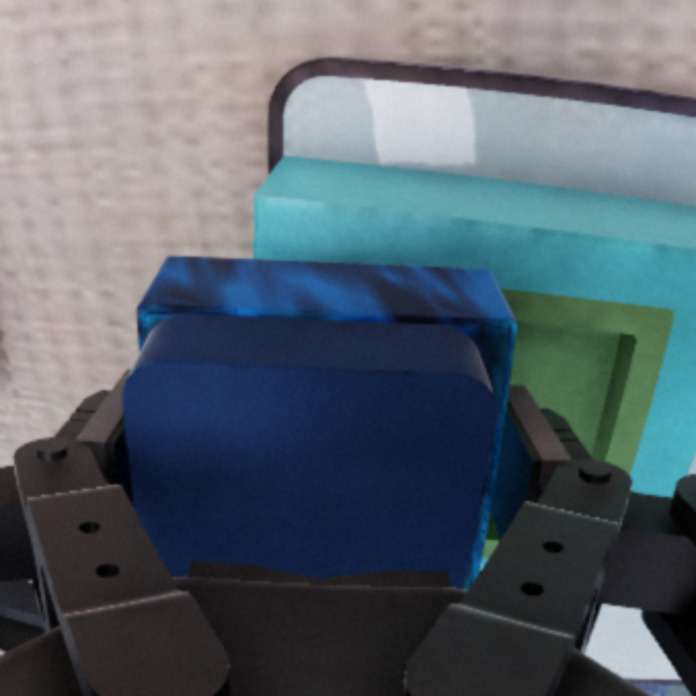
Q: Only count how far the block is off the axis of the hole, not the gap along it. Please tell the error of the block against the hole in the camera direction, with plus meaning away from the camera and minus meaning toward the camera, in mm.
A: -17.7 mm

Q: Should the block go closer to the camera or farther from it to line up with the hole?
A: Farther

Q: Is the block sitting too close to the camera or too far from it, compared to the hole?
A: Too close

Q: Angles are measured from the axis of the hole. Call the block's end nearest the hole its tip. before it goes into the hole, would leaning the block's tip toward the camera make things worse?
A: no

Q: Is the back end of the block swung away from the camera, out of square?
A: No

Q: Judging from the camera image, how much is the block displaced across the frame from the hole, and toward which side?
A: 33.6 mm toward the left

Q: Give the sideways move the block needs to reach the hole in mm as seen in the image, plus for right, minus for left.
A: +33.6 mm

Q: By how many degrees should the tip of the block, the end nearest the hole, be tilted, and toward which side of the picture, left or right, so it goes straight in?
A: 9° to the right
